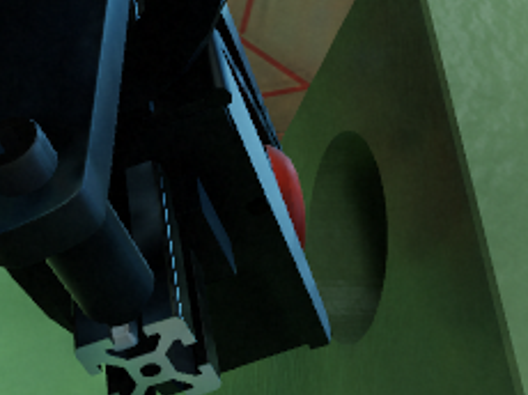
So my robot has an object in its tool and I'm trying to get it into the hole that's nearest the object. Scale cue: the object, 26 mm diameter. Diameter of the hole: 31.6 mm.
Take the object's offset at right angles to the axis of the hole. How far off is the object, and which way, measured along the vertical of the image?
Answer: 4 mm toward the top
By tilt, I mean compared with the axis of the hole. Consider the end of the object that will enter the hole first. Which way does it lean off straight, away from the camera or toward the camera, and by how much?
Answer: Toward the camera, 11°
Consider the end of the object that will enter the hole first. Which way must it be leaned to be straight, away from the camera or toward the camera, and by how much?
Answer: Away from the camera, 11°
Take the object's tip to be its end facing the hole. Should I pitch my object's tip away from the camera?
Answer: Yes.
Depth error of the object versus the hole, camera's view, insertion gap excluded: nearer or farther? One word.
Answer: nearer
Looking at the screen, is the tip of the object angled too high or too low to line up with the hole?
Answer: Too high
